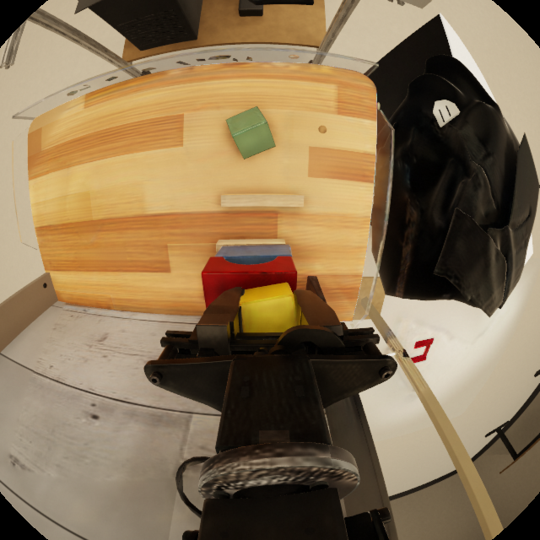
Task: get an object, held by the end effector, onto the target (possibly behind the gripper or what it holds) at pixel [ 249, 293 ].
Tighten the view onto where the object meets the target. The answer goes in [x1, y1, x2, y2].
[140, 200, 370, 430]
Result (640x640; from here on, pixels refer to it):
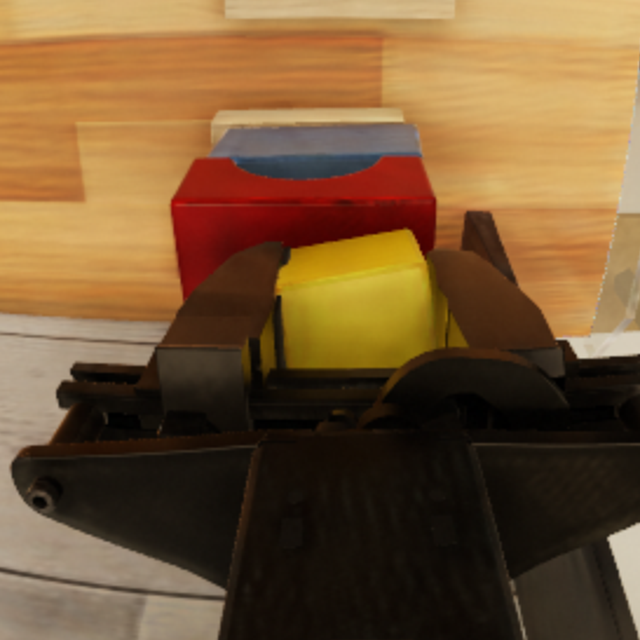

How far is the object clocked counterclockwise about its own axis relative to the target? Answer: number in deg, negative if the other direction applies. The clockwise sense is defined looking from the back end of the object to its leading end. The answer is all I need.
9

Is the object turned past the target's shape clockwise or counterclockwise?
counterclockwise

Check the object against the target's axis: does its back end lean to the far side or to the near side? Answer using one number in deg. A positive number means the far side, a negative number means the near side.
-15

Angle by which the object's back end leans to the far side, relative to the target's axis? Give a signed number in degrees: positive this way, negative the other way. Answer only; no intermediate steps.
-15

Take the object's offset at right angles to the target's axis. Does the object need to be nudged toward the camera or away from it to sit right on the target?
Toward it

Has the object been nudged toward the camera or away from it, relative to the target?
Away from it

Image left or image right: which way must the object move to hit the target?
Image left

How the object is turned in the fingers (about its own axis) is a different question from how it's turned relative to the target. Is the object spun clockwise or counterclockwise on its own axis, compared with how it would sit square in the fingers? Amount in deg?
counterclockwise, 9 deg

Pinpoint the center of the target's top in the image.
(303, 258)

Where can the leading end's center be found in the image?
(358, 300)

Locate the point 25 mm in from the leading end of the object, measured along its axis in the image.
(360, 338)

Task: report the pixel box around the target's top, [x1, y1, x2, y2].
[167, 197, 438, 312]

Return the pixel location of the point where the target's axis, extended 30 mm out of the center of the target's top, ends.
(296, 332)

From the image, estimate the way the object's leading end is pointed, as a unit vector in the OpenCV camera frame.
[-0.02, -0.13, 0.99]

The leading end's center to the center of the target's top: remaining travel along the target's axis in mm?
7.1 mm

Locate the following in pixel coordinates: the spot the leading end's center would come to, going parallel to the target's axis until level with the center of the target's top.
(357, 285)
